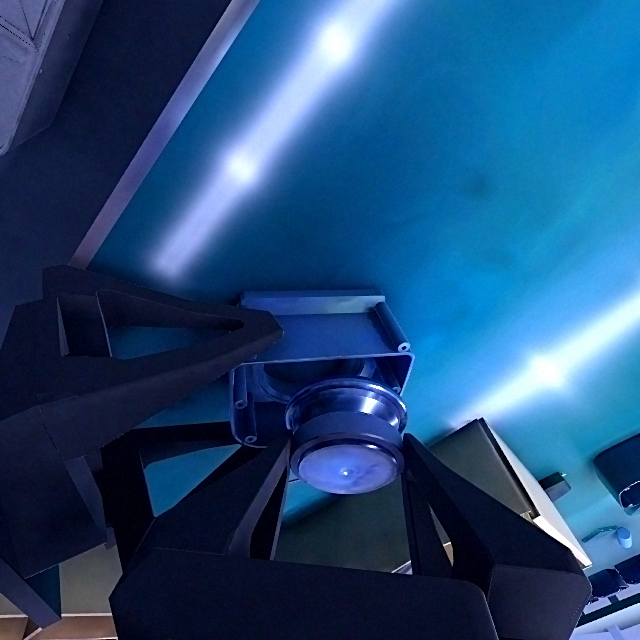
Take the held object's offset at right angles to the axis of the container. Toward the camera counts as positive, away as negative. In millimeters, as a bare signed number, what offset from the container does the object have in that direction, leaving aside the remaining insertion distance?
-1.9
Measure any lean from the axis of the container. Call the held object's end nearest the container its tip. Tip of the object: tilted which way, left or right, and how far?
13° to the right
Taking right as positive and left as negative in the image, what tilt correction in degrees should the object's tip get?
-13°
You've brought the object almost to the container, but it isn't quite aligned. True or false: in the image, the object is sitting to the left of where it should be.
False
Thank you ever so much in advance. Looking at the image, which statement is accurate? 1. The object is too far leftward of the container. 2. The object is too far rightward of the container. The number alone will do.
2
